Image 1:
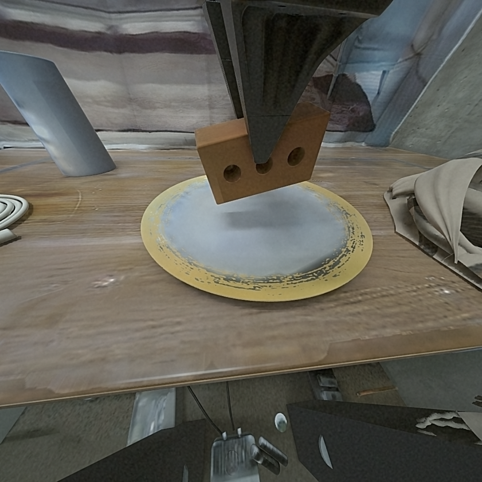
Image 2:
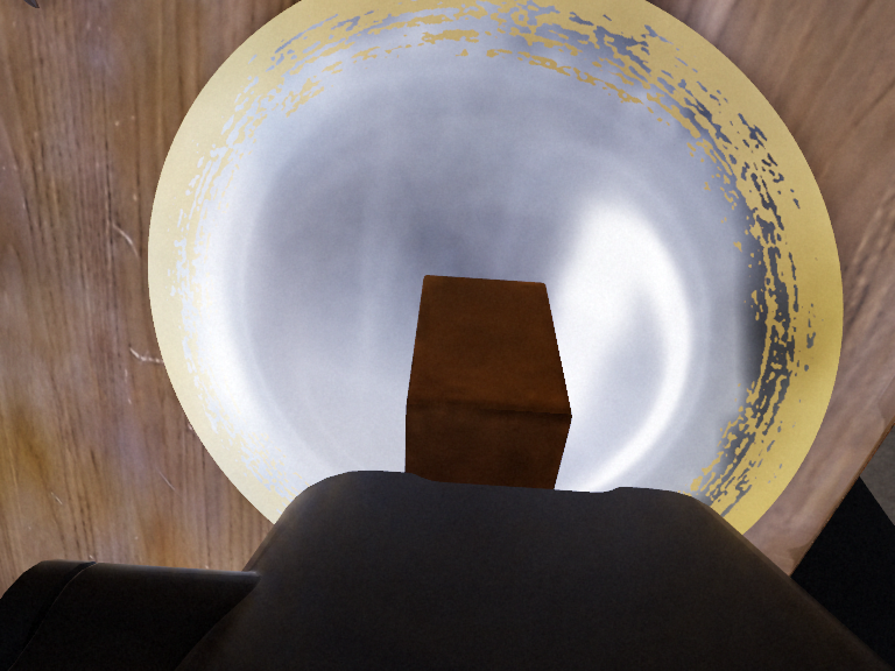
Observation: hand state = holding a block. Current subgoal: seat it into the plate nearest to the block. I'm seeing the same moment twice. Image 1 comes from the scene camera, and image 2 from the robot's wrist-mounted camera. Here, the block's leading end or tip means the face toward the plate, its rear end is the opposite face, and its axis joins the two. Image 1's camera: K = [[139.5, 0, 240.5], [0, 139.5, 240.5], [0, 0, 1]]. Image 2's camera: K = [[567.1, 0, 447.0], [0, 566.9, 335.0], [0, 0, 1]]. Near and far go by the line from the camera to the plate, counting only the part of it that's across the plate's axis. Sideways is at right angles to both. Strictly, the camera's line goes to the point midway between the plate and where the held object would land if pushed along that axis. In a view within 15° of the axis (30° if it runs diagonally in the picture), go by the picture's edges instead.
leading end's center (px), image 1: (259, 183)
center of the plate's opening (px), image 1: (253, 202)
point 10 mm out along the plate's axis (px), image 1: (254, 195)
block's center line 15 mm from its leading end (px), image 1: (258, 170)
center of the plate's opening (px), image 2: (450, 359)
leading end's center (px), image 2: (470, 407)
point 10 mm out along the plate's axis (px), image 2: (444, 370)
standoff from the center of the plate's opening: 29.9 mm
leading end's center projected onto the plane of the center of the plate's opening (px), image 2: (485, 368)
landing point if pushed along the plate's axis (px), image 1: (256, 207)
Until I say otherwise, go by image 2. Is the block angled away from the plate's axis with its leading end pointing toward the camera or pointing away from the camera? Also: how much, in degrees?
8° toward
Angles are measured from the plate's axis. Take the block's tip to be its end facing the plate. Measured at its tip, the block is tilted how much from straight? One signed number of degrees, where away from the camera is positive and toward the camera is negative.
-8°
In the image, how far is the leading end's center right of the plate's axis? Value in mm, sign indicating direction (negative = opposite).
13.4
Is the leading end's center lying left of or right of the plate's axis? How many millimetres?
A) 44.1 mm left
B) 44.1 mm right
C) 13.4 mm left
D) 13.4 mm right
D
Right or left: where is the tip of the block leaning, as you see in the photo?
left
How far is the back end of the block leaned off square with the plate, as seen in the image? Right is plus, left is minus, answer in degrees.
15°
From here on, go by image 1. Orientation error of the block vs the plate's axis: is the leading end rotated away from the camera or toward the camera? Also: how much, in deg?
15° away
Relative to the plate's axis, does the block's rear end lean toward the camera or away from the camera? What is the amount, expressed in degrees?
15° toward
